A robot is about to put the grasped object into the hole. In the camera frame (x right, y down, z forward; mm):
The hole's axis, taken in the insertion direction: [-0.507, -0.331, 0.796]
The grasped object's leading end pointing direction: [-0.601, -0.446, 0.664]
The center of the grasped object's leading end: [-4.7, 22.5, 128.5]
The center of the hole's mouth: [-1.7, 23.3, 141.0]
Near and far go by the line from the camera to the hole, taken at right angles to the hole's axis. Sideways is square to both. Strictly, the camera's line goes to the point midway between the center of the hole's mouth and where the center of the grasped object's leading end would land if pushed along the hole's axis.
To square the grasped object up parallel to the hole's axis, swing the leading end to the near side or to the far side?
Far side

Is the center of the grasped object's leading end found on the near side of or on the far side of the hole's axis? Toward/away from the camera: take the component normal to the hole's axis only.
Near side

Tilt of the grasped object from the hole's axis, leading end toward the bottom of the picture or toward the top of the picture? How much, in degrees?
0°
